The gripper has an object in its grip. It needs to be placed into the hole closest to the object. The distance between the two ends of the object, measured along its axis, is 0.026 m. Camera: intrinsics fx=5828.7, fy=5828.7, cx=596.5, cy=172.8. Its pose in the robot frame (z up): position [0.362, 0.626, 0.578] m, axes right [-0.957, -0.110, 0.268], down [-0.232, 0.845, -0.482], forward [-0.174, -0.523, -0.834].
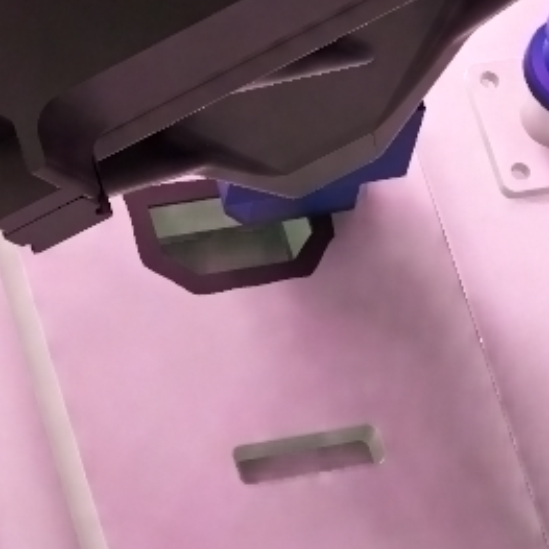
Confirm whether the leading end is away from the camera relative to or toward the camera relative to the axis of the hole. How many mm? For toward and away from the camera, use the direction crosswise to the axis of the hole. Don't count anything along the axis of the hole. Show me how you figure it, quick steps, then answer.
Leading end at (292, 188), hole at (234, 230)
Gap along the axis ≈ 2.1 mm
Pushed straight in, it lands at (287, 197)
Its miss has a component of 52.8 px away from the camera
Scale that way ≈ 7.53 px/mm
Offset = 52.8 / 7.53 = 7.0 mm
Final answer: away, 7.0 mm
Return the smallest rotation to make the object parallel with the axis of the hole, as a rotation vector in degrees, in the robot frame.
[3, -6, 0]
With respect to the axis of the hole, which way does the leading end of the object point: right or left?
right
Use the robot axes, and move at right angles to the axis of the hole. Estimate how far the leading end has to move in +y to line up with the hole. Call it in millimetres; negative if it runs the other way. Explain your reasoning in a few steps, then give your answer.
Move right ≈ -3.8 mm, along [-0.97, 0.23, 0.00]
Move away from the camera ≈ -7.0 mm, along [-0.23, -0.97, 0.00]
y: -3.8 × 0.23 + -7.0 × -0.97 = 5.9 mm
Final answer: 5.9
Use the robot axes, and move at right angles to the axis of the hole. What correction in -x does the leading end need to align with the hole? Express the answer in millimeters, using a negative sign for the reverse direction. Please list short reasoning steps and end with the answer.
Move right ≈ -3.8 mm, along [-0.97, 0.23, 0.00]
Move away from the camera ≈ -7.0 mm, along [-0.23, -0.97, 0.00]
x: -3.8 × -0.97 + -7.0 × -0.23 = 5.3 mm
Final answer: -5.3
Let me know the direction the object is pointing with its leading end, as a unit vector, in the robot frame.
[-0.10, -0.05, -0.99]
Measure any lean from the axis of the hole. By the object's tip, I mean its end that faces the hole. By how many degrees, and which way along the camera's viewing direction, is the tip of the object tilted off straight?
4° away from the camera
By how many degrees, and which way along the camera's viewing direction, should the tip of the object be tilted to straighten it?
4° toward the camera
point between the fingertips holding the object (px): (320, 108)
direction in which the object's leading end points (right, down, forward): [-0.16, 0.46, 0.87]
